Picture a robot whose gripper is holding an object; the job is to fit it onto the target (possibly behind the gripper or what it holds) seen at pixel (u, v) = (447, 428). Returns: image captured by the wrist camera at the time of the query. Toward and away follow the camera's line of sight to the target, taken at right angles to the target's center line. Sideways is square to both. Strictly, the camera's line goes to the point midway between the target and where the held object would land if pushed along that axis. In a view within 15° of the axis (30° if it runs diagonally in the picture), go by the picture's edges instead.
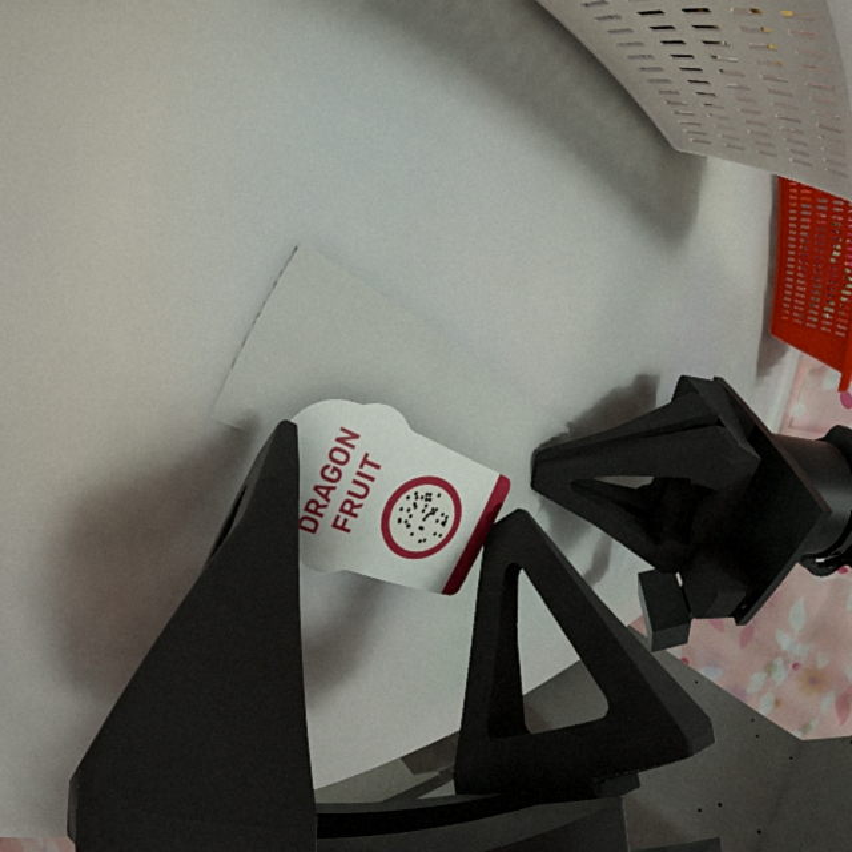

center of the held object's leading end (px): (390, 505)
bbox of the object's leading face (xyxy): [238, 379, 513, 597]
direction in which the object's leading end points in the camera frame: [-0.42, -0.16, 0.89]
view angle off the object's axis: 28 degrees
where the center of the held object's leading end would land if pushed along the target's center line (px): (354, 472)
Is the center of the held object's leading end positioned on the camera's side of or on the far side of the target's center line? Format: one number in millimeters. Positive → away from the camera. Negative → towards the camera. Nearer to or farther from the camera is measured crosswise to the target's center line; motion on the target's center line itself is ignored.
-19.7
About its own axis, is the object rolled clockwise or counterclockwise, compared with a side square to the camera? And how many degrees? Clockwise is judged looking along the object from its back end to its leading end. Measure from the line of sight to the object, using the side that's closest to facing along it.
19 degrees counterclockwise
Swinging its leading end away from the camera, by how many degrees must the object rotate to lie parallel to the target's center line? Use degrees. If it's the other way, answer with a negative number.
-15
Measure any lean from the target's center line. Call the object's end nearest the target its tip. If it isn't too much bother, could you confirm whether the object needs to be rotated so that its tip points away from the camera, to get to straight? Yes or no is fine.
No
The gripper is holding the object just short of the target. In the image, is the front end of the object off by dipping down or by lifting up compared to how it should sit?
down
